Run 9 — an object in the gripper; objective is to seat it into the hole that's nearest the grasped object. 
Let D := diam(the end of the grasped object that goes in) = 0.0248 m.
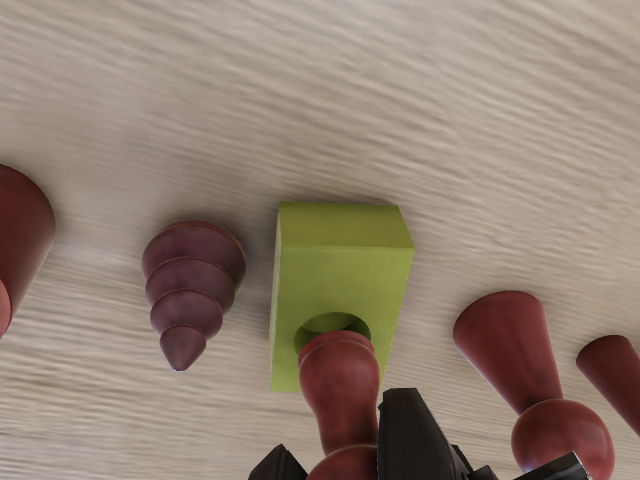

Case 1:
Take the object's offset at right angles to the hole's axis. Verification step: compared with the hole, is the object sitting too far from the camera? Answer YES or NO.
NO
